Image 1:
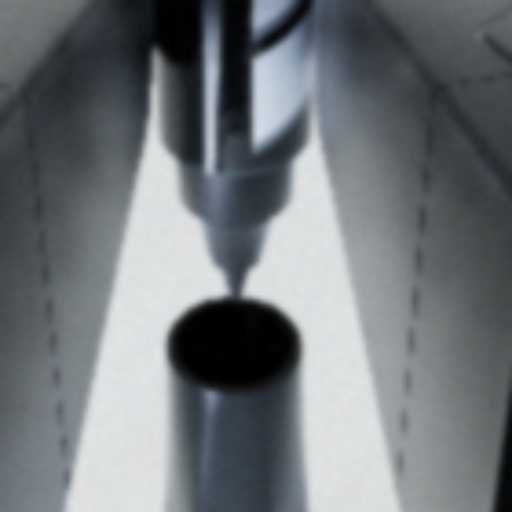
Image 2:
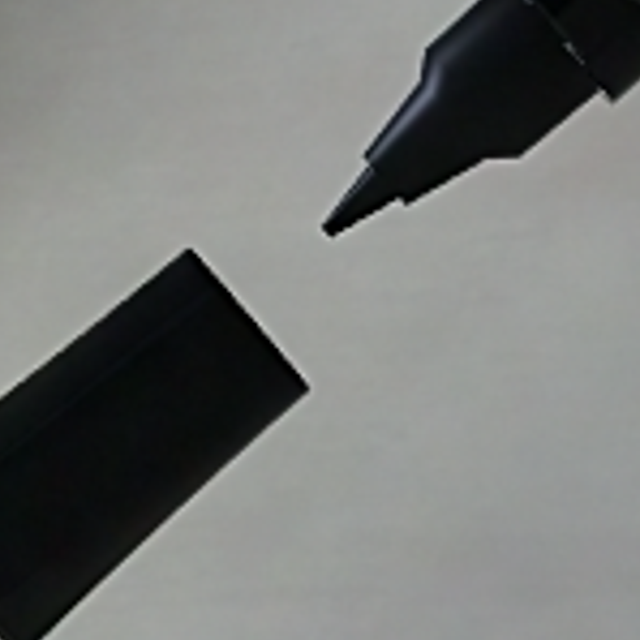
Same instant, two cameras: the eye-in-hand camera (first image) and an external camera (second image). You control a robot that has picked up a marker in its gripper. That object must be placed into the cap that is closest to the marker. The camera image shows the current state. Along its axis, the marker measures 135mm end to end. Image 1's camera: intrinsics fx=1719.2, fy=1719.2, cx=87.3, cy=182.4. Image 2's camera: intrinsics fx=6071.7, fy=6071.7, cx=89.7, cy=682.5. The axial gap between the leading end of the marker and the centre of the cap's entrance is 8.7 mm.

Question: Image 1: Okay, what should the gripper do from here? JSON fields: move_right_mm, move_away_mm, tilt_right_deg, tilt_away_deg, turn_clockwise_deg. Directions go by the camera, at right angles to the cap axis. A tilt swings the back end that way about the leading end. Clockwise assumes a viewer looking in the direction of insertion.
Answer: {"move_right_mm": -0.3, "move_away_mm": 1.6, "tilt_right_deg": 0, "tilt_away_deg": 1, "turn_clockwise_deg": 0}

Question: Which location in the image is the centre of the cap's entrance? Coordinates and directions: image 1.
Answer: [233, 343]

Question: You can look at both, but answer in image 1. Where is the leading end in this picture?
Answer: [235, 296]

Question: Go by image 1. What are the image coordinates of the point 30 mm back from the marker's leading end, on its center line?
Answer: [234, 65]

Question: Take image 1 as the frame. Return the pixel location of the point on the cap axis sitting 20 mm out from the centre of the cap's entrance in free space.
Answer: [231, 203]

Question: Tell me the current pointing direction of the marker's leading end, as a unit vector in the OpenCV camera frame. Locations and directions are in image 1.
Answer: [0.06, 0.74, 0.67]

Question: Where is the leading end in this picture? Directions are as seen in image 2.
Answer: [325, 232]

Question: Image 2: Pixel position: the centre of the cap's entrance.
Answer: [250, 318]

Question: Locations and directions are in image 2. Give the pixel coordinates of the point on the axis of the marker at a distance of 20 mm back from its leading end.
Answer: [521, 60]

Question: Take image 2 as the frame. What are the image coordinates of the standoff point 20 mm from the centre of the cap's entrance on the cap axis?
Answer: [447, 149]

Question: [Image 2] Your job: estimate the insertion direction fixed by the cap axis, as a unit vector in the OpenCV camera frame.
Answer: [-0.76, 0.65, 0.04]

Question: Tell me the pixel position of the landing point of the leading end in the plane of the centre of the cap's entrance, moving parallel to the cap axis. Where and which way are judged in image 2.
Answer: [240, 305]

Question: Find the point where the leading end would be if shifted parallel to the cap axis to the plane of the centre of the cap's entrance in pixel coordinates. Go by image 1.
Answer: [236, 354]
